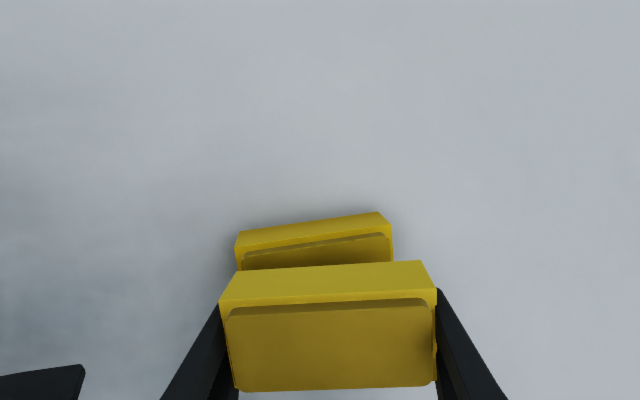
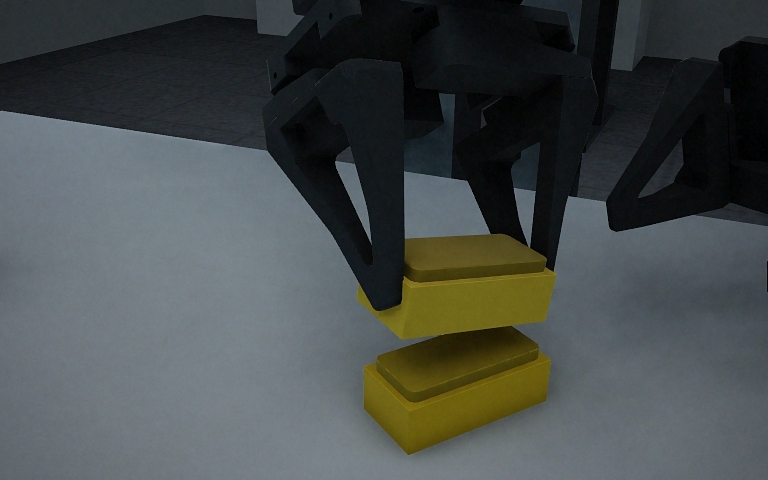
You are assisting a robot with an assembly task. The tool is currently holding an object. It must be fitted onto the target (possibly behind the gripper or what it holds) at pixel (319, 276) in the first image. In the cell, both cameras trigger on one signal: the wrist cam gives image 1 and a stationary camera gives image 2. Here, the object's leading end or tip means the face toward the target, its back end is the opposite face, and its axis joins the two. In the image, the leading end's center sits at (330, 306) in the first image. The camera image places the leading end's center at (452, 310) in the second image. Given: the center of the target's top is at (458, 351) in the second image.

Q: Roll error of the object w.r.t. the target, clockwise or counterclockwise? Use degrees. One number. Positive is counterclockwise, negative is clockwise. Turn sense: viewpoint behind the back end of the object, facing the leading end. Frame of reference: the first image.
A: -1
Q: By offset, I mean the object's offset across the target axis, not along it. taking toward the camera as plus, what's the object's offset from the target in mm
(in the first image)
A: -4 mm
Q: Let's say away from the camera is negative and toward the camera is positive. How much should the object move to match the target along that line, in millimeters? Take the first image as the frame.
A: +4 mm
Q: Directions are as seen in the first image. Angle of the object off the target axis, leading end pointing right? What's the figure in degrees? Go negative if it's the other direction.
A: +10
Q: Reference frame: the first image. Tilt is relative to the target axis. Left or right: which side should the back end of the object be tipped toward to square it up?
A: Right
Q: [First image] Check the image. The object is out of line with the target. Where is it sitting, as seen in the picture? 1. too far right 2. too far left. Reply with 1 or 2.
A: 1
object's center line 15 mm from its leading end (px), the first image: (329, 332)
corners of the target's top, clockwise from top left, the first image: (238, 256), (390, 234), (394, 295), (250, 319)
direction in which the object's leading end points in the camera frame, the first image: [0.05, -0.26, 0.96]
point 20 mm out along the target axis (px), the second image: (461, 304)
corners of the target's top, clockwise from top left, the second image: (371, 356), (498, 315), (544, 347), (411, 393)
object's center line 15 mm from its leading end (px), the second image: (459, 272)
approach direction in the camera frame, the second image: [-0.01, 0.91, 0.42]
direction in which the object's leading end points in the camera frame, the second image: [-0.16, 0.93, 0.34]
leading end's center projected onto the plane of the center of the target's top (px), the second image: (450, 348)
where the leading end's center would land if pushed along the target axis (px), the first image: (324, 283)
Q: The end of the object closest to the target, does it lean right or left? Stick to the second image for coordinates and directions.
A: It leans left.
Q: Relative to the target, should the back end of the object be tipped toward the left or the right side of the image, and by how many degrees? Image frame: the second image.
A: Toward the left side, 8 degrees
